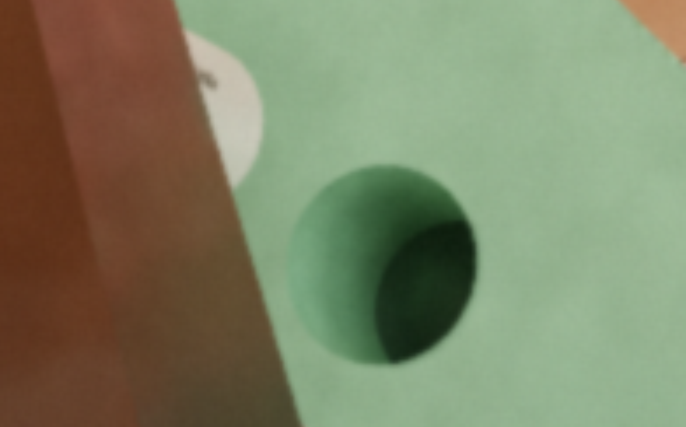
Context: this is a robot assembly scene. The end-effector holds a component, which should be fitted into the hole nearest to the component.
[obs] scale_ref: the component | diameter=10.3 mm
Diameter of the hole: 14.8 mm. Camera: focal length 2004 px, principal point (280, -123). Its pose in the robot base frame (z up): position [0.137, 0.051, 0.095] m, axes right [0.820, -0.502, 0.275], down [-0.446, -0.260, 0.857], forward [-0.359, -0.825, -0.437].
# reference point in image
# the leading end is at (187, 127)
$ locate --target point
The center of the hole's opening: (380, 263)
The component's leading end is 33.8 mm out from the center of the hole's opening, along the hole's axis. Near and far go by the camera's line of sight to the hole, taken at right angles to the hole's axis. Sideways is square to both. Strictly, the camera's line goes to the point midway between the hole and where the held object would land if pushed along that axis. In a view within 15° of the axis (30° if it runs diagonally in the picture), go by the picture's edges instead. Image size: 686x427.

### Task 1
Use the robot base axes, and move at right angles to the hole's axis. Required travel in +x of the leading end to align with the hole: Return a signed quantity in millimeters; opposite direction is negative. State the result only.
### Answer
0.8
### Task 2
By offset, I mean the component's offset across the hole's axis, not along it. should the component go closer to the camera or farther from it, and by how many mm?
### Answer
closer to the camera, 2.7 mm
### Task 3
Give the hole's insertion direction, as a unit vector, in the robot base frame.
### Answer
[-0.19, -0.98, 0.00]
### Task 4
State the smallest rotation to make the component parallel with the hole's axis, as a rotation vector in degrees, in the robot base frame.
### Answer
[-2, 0, -2]
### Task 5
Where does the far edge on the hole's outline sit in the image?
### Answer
(299, 216)
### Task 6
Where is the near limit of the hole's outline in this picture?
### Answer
(463, 312)
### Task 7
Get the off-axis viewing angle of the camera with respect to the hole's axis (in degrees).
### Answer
20°
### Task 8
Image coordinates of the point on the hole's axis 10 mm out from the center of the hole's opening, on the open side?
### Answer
(337, 239)
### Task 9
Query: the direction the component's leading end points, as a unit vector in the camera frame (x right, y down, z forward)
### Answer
[0.37, 0.29, 0.89]
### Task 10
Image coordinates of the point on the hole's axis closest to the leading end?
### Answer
(211, 167)
